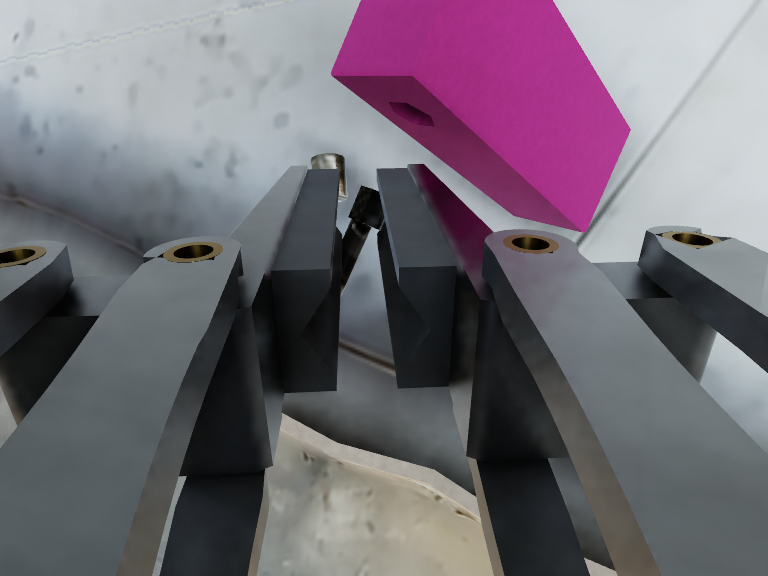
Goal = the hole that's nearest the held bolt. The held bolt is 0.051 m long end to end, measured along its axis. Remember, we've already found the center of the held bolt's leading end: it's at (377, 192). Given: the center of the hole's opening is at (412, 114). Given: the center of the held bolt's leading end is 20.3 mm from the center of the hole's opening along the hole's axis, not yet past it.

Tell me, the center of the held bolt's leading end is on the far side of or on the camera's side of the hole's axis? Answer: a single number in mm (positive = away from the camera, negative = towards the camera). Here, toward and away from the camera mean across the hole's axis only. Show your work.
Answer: Leading end at (377, 192), hole at (412, 114)
Gap along the axis ≈ 20.3 mm
Pushed straight in, it lands at (410, 116)
Its miss has a component of 2.5 px away from the camera
Scale that way ≈ 1.26 px/mm
Offset = 2.5 / 1.26 = 2.0 mm
=> 2.0

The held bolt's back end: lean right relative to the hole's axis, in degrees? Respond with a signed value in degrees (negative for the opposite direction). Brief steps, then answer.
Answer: Leading end at (377, 192)
20 mm back along its center line: (346, 266)
If it were straight, that would be at (346, 266)
The difference has a component of 0.4 px left
At about 4.0 px/mm, that's 0.4 / 4.0 = 0.1 mm
Its back end leans asin(0.1 / 20) = 0° that way
=> 0

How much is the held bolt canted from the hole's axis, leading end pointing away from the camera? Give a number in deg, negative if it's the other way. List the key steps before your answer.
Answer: If it were straight, the held bolt would be seen about 82° from end-on
It's seen about 85° from end-on
Its back end leans 85 - 82 = 3° away from the camera, so its leading end points towards the camera
=> -3
